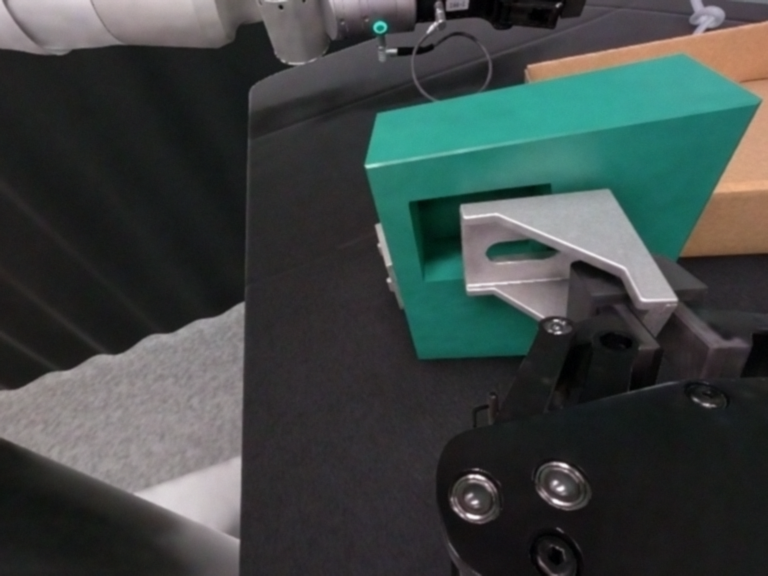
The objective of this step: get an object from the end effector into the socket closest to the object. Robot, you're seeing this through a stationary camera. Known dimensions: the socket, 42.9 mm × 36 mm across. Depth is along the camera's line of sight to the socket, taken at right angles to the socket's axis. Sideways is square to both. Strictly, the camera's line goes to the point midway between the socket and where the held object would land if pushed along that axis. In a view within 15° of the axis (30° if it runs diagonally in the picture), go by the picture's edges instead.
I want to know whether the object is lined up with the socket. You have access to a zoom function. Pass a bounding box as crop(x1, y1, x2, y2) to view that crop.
crop(298, 40, 768, 510)
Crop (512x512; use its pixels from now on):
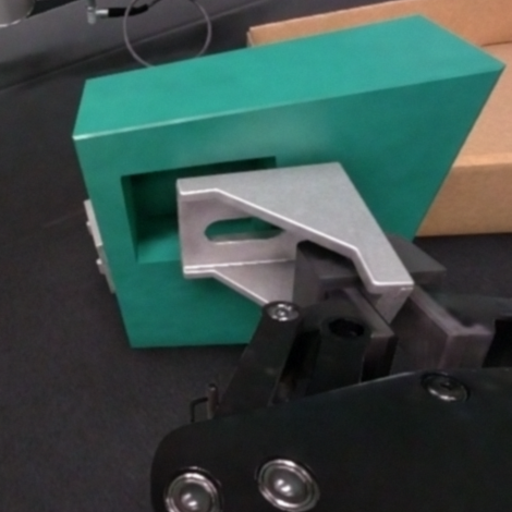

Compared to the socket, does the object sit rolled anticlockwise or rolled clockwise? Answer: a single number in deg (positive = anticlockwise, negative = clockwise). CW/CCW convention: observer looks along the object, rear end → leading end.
0
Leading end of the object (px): (249, 214)
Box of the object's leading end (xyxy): [186, 196, 320, 230]

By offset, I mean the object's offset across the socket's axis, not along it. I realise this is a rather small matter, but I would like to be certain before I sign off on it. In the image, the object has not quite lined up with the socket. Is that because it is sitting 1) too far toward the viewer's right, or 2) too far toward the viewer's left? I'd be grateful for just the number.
1

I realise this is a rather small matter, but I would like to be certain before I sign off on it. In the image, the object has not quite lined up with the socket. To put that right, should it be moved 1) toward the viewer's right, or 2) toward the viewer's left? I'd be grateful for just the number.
2
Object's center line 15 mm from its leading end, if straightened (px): (260, 250)
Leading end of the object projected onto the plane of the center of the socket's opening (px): (248, 212)
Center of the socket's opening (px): (199, 216)
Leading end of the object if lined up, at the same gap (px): (199, 218)
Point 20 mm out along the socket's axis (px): (207, 265)
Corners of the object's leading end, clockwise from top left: (186, 210), (320, 196), (313, 218), (186, 230)
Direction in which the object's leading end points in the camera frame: [0.08, -0.76, 0.65]
